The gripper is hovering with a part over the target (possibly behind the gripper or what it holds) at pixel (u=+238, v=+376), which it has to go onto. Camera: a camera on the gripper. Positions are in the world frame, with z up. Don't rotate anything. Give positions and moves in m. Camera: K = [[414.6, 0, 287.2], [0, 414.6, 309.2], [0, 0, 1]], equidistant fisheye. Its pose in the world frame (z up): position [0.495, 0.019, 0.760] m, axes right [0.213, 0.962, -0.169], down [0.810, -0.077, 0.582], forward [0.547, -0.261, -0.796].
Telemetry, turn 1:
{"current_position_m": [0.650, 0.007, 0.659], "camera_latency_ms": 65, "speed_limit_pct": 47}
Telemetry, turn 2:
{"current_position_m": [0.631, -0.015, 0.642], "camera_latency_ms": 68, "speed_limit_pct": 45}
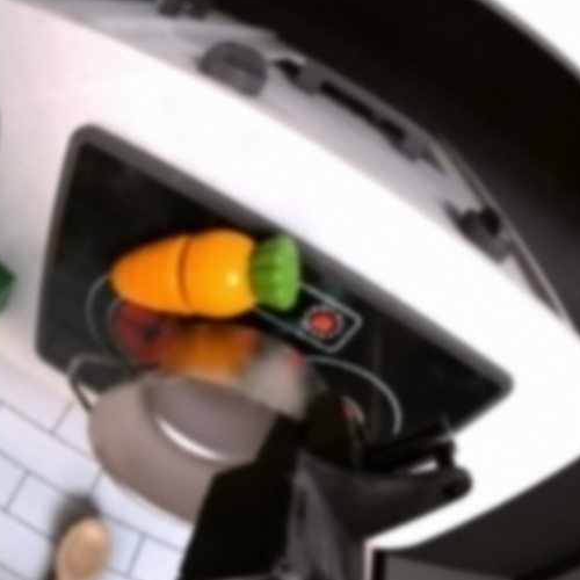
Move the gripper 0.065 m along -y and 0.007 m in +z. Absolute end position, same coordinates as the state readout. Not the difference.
[0.631, -0.080, 0.649]

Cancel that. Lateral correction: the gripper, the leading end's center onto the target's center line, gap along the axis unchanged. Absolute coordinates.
[0.637, -0.021, 0.642]

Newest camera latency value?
68 ms

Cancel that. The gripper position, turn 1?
[0.650, 0.007, 0.659]

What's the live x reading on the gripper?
0.631 m
